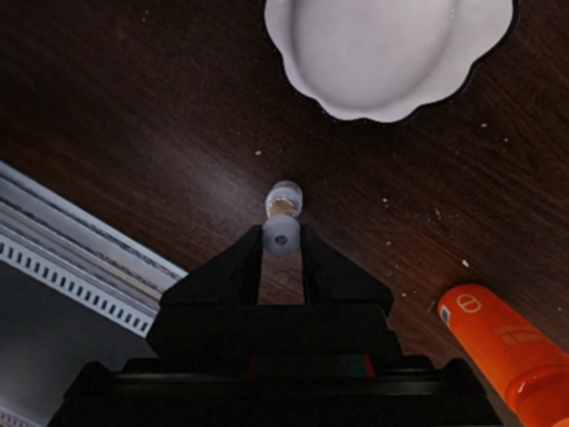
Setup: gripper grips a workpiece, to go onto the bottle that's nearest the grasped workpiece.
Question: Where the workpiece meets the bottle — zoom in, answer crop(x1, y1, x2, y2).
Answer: crop(230, 160, 350, 280)
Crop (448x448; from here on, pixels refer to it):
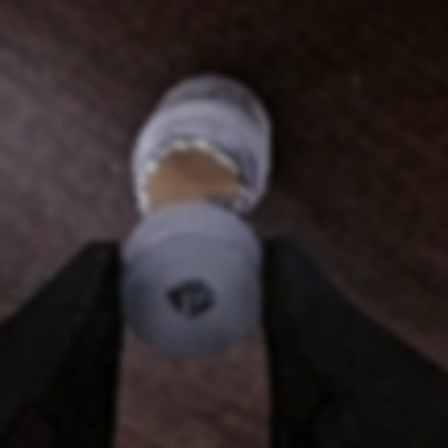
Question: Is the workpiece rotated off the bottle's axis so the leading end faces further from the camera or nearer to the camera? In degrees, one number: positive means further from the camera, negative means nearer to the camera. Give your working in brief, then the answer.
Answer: If it were straight, the workpiece would be seen about 25° from end-on
It's seen about 28° from end-on
Its rear end leans 28 - 25 = 3° further from the camera, so its leading end points nearer to the camera
So: -3
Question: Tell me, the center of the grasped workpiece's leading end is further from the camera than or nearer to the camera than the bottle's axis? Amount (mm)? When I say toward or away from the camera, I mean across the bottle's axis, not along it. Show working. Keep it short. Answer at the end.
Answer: Leading end at x=192, y=265, bottle at x=191, y=193
Gap along the axis ≈ 12.0 mm
Pushed straight on, it lands at x=198, y=240
Its miss has a component of 43.2 px further from the camera
Scale that way ≈ 4.73 px/mm
Offset = 43.2 / 4.73 = 9.1 mm
So: further, 9.1 mm
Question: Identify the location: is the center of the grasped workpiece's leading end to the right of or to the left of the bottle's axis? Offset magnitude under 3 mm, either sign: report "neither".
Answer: right
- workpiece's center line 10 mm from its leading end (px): x=191, y=293
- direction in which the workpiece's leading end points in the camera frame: [0.00, -0.40, 0.92]
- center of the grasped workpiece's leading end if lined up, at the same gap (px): x=184, y=214
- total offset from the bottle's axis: 10.0 mm
